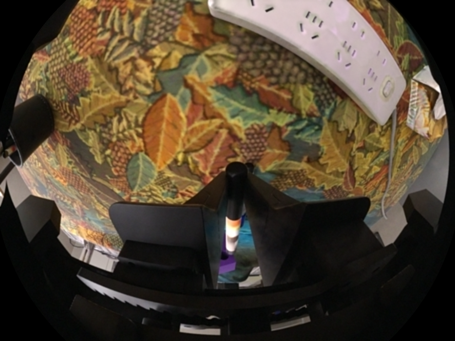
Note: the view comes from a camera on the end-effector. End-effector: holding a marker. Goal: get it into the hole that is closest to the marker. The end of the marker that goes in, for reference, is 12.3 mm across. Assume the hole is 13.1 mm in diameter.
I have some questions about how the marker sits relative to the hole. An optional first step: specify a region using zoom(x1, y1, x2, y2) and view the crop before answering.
zoom(180, 190, 280, 290)
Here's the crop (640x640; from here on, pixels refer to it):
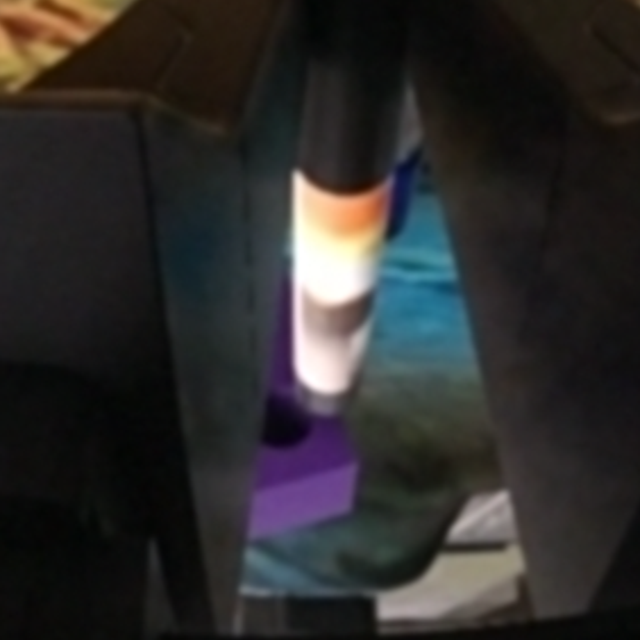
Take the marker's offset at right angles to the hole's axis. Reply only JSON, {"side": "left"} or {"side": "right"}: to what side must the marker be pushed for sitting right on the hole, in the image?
{"side": "left"}
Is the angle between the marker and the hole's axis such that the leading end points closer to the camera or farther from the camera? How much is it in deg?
farther, 1°
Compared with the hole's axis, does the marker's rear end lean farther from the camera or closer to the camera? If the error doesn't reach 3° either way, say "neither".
neither
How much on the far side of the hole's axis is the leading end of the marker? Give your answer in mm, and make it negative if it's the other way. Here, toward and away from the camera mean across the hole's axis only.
4.9
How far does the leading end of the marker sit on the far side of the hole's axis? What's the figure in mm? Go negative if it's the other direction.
4.9
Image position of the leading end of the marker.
(327, 389)
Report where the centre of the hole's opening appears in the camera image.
(280, 416)
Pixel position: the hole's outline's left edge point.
(245, 416)
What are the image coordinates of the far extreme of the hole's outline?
(280, 385)
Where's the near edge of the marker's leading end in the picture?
(327, 417)
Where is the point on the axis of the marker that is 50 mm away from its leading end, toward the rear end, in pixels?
(335, 278)
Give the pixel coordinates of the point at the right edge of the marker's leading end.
(357, 389)
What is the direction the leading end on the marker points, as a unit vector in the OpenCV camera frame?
[-0.01, 0.75, 0.66]
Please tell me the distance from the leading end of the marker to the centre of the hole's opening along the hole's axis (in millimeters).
1.9 mm
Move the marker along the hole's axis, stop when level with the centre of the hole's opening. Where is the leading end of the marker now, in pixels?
(327, 393)
